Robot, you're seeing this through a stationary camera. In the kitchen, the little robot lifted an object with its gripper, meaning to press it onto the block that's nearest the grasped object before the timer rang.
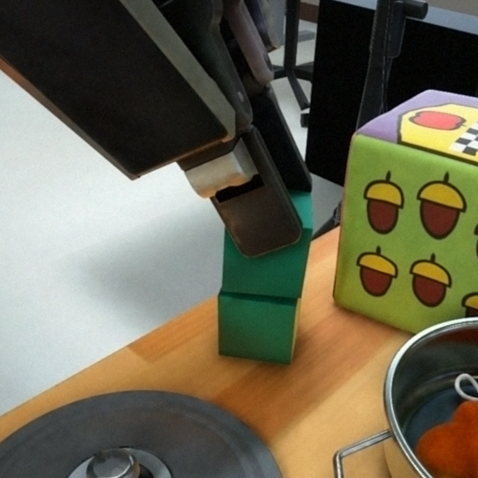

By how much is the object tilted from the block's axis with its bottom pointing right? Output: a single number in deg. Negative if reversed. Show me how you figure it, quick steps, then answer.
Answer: Bottom at [263, 271]
10 mm back along its center line: [265, 249]
If it were straight, that would be at [264, 248]
The difference has a component of 1.5 px right
At about 2.72 px/mm, that's 1.5 / 2.72 = 0.6 mm
Its rear end leans asin(0.6 / 10) = 3° that way, so its bottom points left
Answer: -3

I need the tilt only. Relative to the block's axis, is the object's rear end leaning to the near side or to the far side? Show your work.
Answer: If it were straight, the object would be seen about 57° from end-on
It's seen about 55° from end-on
Its rear end leans 57 - 55 = 2° to the near side, so its bottom points to the far side
Answer: near side

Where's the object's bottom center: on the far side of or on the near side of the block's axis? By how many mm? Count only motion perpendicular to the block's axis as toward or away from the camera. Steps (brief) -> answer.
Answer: Bottom at [263, 271], block at [263, 279]
Gap along the axis ≈ 3.2 mm
Pushed straight on, it lands at [262, 278]
Its miss has a component of 0.7 px to the far side
Scale that way ≈ 1.46 px/mm
Offset = 0.7 / 1.46 = 0.5 mm
Answer: 0.5 mm to the far side

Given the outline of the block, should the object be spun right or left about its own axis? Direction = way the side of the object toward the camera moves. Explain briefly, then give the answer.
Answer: Across its bottom, its midline runs from [224, 267] to [300, 275]
Matched to the block, that would run from [225, 264] to [300, 278]
So it's rolled about 8° right
Answer: left

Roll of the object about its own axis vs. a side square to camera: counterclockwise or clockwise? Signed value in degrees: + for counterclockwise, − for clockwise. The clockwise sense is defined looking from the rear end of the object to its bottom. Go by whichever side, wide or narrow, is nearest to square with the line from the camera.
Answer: 2
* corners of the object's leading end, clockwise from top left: [227, 246], [300, 254], [301, 299], [221, 291]
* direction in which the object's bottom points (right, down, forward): [-0.14, 0.73, 0.67]
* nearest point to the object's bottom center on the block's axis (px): [263, 272]
